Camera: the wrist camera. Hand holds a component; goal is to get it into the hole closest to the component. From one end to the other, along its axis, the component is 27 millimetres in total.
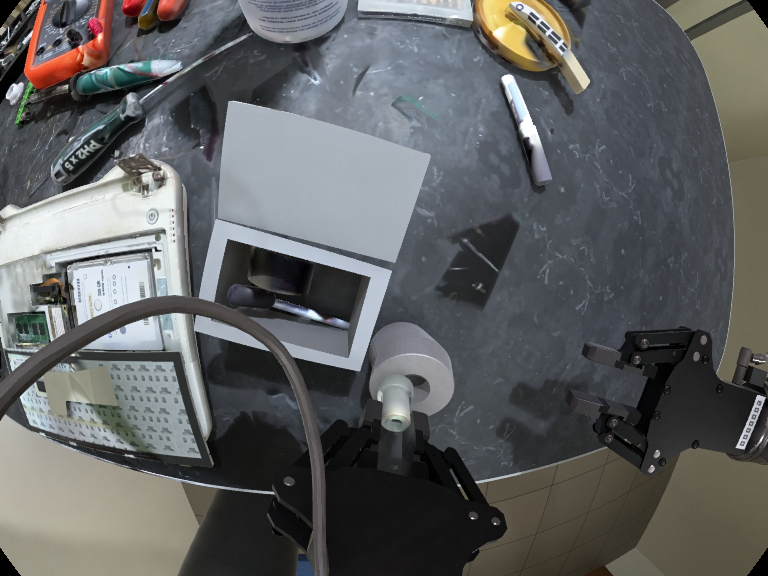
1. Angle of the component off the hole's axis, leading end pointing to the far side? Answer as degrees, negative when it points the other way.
-1
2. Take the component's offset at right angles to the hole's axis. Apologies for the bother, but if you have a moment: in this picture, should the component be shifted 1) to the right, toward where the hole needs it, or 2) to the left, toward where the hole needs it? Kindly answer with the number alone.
1
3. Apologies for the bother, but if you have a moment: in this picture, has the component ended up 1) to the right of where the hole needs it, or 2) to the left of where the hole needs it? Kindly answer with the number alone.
2
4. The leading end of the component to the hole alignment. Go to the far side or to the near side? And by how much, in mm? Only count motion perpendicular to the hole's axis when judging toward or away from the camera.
Far side, 0.8 mm
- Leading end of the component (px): x=396, y=387
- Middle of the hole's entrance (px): x=411, y=389
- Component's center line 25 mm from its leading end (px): x=392, y=418
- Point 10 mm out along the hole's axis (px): x=411, y=400
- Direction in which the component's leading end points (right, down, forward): [0.10, -0.38, 0.92]
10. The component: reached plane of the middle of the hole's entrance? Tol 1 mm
Yes
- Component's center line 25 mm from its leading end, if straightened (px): x=393, y=418
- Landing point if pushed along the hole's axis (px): x=396, y=387
